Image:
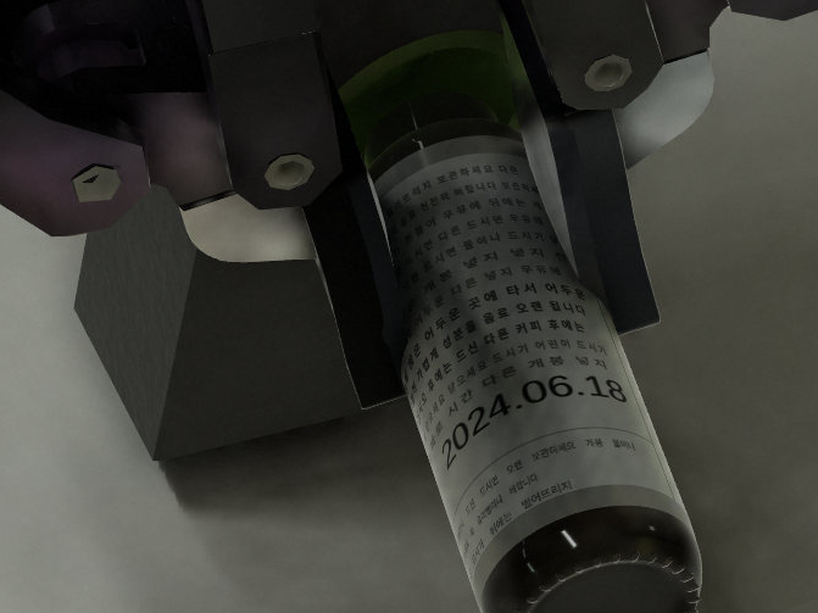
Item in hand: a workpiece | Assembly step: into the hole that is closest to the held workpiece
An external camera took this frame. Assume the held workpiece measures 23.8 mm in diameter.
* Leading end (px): (431,143)
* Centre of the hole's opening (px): (419,126)
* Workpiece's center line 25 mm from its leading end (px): (488,299)
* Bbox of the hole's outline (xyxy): [320, 47, 517, 203]
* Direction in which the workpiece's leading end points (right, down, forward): [-0.27, -0.71, 0.65]
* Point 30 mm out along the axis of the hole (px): (532,314)
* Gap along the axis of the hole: 0.004 m
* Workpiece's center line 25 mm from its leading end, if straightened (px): (526,300)
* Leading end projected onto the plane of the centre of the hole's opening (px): (417,119)
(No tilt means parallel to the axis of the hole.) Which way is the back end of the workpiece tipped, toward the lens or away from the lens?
Toward the lens
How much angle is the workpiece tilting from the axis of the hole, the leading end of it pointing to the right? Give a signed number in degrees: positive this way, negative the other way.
8.1
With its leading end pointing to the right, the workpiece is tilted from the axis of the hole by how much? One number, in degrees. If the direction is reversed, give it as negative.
8.1
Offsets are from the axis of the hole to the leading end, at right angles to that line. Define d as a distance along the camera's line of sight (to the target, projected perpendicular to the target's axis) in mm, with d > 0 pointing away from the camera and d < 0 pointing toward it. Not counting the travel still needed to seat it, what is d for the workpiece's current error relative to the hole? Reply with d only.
-2
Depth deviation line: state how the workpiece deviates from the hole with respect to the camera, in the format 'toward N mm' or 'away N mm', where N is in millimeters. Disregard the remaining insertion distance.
toward 2 mm
